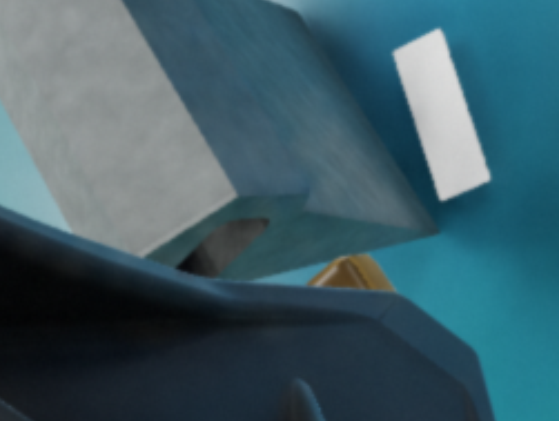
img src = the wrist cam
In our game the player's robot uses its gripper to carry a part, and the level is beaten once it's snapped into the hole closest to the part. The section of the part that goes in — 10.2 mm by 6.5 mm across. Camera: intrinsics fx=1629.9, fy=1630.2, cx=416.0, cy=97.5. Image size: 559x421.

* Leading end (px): (323, 276)
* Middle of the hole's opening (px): (215, 254)
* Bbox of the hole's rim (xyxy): [151, 216, 278, 292]
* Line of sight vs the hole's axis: 69.5°
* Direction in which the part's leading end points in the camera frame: [-0.55, -0.78, 0.30]
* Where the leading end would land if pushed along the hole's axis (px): (280, 204)
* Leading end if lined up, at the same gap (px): (257, 325)

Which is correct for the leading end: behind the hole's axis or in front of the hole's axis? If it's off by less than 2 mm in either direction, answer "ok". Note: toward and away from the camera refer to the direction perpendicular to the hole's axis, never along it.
In front

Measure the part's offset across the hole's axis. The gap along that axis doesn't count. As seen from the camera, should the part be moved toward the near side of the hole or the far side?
far

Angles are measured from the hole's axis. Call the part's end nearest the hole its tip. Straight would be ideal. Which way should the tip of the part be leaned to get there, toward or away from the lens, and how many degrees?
Away from the lens, 3.6°

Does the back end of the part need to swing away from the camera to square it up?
No

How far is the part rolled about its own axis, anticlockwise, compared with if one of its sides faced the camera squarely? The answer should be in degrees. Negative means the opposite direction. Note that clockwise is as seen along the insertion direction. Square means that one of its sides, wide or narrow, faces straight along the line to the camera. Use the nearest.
26.5

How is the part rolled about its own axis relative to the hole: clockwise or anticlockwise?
Clockwise
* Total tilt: 4.2°
